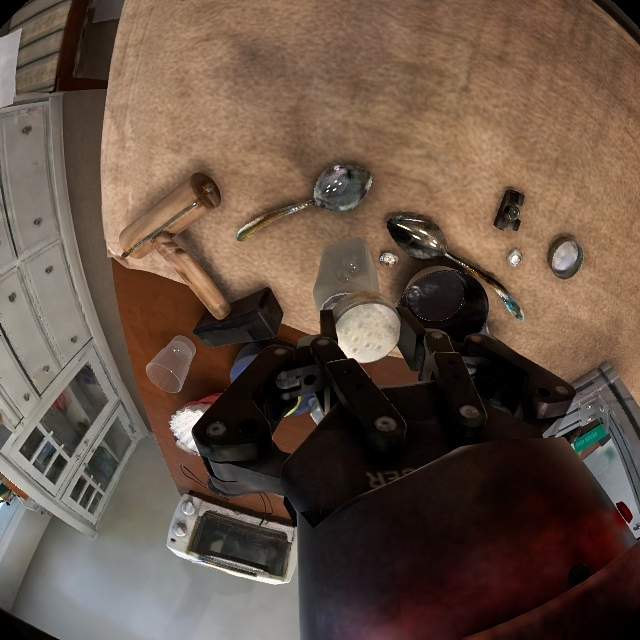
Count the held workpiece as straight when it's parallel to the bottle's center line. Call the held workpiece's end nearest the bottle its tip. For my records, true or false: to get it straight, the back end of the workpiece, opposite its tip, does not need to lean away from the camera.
False

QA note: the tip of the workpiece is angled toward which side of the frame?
Left

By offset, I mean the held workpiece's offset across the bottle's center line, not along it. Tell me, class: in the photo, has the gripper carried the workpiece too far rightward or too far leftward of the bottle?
It has carried it too far rightward.

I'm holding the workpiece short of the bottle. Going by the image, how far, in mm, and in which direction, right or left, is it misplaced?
10.2 mm, right

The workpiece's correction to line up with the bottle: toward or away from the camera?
Away

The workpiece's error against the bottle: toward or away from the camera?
Toward

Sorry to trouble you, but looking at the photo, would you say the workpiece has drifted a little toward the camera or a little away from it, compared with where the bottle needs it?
toward
